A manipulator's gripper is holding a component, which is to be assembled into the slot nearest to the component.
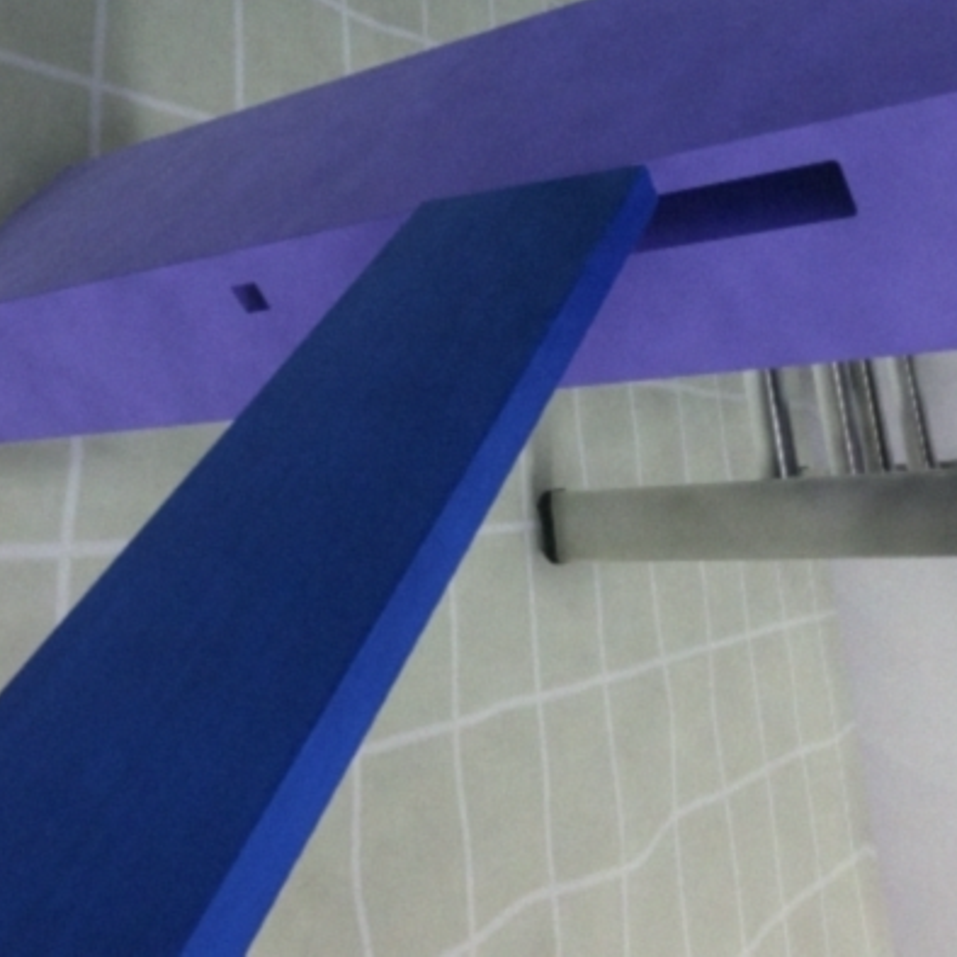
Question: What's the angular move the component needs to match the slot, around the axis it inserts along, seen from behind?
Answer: 2 degrees counterclockwise
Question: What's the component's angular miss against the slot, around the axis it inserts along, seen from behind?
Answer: 2 degrees clockwise
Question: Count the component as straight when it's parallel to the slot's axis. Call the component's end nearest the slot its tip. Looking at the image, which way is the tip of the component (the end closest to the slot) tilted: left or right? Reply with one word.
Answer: right
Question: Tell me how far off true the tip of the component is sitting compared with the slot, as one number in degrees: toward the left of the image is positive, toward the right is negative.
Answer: -4°
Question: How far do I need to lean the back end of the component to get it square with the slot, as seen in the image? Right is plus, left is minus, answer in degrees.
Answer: 4°
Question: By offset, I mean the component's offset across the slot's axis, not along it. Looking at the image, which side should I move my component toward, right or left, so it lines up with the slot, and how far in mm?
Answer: Right, 15.2 mm
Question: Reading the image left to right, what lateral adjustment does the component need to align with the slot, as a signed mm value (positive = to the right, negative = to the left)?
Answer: +15.2 mm
